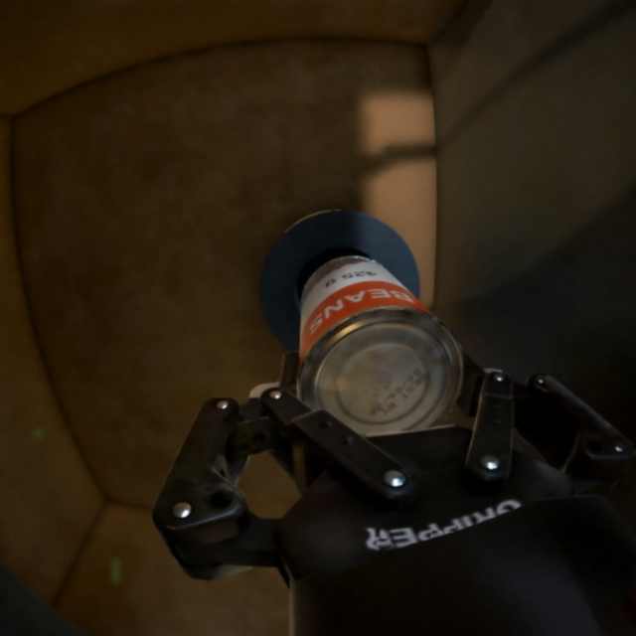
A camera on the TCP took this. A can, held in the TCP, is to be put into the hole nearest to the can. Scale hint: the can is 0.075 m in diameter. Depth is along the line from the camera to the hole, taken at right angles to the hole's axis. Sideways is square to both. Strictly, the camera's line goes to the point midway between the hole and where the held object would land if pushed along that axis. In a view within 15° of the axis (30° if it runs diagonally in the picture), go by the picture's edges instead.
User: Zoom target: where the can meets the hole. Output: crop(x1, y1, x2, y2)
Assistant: crop(220, 200, 470, 450)
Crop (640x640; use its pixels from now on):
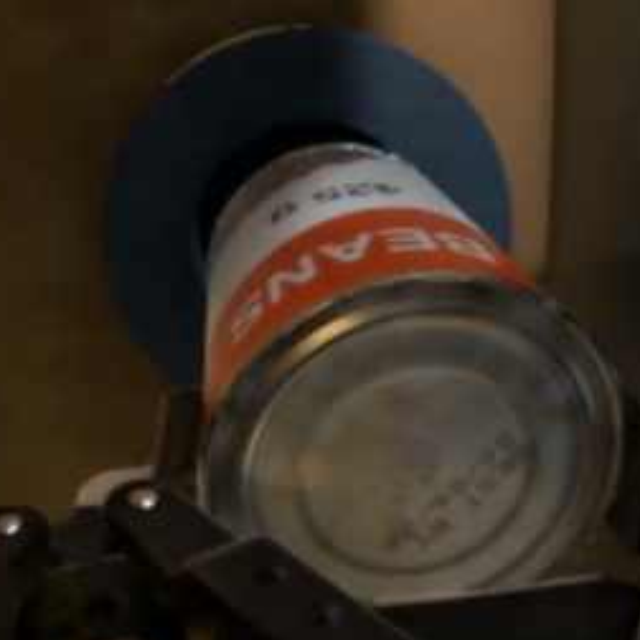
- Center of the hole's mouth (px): (312, 239)
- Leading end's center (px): (338, 272)
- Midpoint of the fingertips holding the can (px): (385, 401)
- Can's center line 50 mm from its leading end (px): (365, 341)
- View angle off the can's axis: 20.1 deg
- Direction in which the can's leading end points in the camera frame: [-0.03, -0.35, 0.94]
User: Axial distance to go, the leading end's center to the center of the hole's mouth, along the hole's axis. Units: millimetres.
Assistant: Can't tell exactly from this far: probably 18 to 45 mm. A closer look would help.
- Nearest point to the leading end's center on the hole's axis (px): (321, 264)
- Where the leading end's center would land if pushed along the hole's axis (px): (326, 247)
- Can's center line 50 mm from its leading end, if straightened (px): (366, 335)
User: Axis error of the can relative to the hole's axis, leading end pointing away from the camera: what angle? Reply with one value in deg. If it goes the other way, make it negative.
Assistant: -1.5
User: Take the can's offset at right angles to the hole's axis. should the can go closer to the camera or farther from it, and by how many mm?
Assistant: closer to the camera, 4.1 mm
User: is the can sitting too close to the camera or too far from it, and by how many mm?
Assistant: too far from the camera, 4.1 mm
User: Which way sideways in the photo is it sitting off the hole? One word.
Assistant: right
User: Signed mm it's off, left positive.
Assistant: -3.5 mm
